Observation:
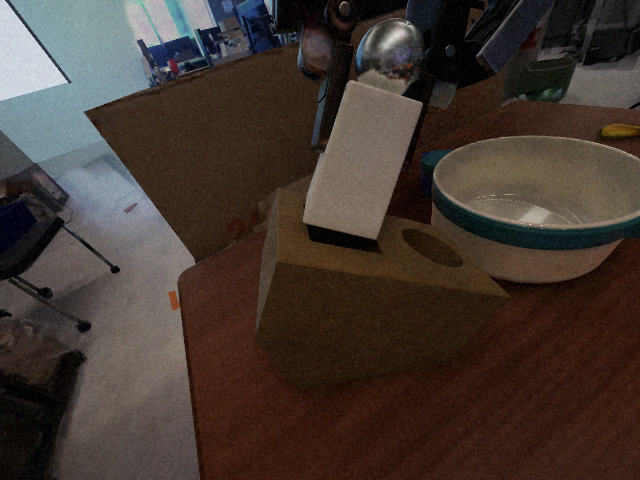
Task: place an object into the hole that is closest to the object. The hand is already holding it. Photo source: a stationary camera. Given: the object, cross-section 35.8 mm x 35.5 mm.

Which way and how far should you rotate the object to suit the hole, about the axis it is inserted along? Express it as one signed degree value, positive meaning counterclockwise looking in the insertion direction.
+9°
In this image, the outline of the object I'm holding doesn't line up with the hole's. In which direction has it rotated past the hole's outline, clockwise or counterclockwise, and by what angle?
Clockwise, 9°.
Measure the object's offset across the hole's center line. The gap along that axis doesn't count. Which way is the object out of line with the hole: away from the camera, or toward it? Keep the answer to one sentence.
It is out of line away from the camera.
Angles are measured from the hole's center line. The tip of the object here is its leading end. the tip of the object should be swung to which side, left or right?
left
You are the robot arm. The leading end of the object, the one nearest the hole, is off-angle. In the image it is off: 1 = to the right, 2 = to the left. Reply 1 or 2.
1
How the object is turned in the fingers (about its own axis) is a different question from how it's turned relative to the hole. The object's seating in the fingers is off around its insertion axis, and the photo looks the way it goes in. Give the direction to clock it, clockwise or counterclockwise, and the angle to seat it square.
counterclockwise, 8°
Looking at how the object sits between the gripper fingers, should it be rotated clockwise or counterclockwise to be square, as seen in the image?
Counterclockwise
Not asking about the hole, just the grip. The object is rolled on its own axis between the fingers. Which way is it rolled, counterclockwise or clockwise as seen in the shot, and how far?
Clockwise, 8°
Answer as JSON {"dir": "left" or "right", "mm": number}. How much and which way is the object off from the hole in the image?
{"dir": "left", "mm": 3.2}
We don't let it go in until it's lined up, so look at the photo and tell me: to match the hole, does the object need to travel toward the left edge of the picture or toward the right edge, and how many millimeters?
Toward the right edge, 3.2 mm
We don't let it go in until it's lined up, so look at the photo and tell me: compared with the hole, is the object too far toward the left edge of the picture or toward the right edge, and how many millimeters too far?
Toward the left edge, 3.2 mm
